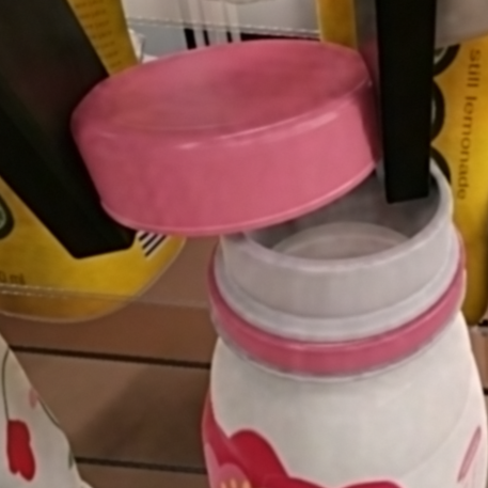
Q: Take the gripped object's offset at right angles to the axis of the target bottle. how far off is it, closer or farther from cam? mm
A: farther, 7.0 mm
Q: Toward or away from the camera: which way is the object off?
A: Away from the camera
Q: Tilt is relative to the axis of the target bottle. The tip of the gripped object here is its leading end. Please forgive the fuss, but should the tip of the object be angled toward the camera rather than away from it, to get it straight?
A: No
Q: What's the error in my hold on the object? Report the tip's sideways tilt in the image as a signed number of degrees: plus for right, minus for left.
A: 5°
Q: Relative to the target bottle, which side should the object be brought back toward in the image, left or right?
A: Right
